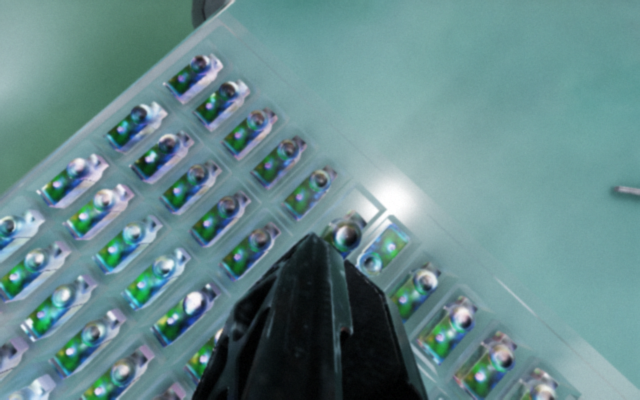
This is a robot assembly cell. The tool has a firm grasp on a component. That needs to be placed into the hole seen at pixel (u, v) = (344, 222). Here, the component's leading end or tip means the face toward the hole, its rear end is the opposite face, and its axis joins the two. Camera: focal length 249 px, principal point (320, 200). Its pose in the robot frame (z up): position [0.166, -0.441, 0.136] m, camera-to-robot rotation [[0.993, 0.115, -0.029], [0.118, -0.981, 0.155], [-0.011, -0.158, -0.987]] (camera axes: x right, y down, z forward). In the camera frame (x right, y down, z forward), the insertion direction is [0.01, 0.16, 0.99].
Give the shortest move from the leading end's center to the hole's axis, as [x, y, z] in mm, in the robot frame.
[7.3, 11.2, 0.0]
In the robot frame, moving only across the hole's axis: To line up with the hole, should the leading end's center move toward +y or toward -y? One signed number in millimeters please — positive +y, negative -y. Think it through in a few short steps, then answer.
Move to the right ≈ 8.5 mm, along [0.99, 0.12, 0.00]
Move toward the bottom of the picture ≈ -10.3 mm, along [0.12, -0.99, 0.00]
y: 8.5 × 0.12 + -10.3 × -0.99 = 11.2 mm
Final answer: 11.2
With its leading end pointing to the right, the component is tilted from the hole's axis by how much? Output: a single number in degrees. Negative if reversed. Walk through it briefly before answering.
Leading end at (329, 243)
10 mm back along its center line: (337, 250)
If it were straight, that would be at (329, 244)
The difference has a component of 7.4 px to the right
At about 2.74 px/mm, that's 7.4 / 2.74 = 2.7 mm
Its rear end leans asin(2.7 / 10) = 16° that way, so its leading end points to the left
Final answer: -16
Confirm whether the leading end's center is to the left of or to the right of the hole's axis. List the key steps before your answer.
Leading end at (329, 243), hole at (344, 222)
Gap along the axis ≈ 24.5 mm
Pushed straight in, it lands at (327, 242)
Its miss has a component of 17.0 px to the left
Scale that way ≈ 1.98 px/mm
Offset = 17.0 / 1.98 = 8.6 mm
Final answer: Left
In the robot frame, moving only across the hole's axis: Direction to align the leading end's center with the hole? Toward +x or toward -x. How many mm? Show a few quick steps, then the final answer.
Move to the right ≈ 8.5 mm, along [0.99, 0.12, 0.00]
Move toward the bottom of the picture ≈ -10.3 mm, along [0.12, -0.99, 0.00]
x: 8.5 × 0.99 + -10.3 × 0.12 = 7.2 mm
Final answer: +x, 7.2 mm
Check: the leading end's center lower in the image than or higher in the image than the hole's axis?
Lower
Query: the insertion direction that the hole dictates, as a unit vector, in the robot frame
[0.00, 0.00, -1.00]
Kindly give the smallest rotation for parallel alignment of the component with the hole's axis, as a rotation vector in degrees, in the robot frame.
[-12, -17, 0]
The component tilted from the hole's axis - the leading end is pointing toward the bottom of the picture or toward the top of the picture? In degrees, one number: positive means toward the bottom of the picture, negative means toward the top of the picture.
-14
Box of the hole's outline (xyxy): [300, 180, 387, 267]
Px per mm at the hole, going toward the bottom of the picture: 2.0
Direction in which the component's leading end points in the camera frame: [-0.26, -0.08, 0.96]
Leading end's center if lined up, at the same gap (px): (349, 218)
